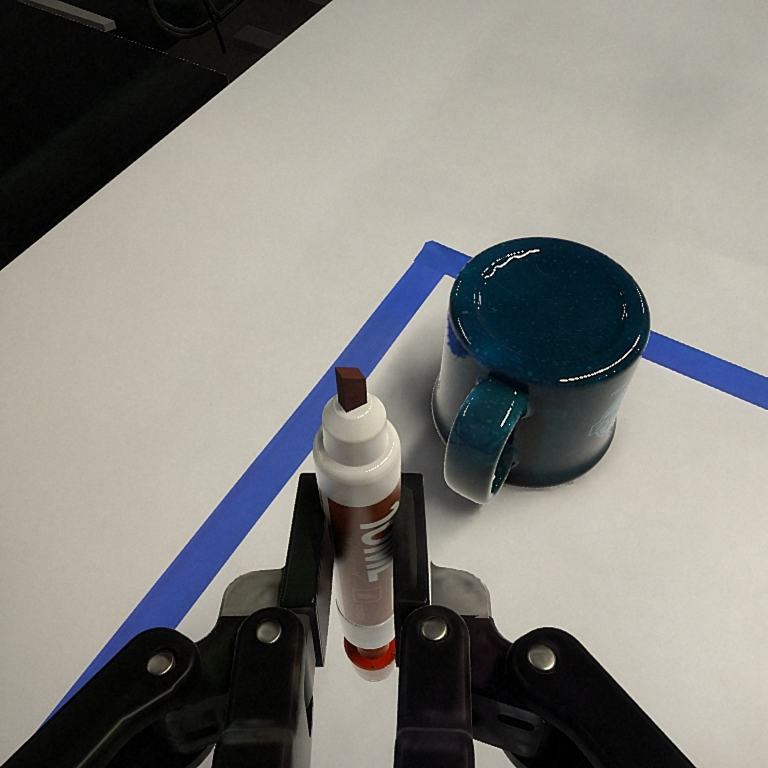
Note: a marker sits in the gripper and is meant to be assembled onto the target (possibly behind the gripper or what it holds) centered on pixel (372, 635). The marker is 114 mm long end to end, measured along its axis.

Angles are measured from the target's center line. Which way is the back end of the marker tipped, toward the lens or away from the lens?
Away from the lens
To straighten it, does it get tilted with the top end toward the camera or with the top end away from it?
Top toward
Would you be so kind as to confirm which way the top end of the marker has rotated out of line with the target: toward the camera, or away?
Away
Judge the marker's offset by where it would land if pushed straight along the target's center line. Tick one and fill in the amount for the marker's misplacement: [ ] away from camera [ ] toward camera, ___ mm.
Toward camera, 2.9 mm
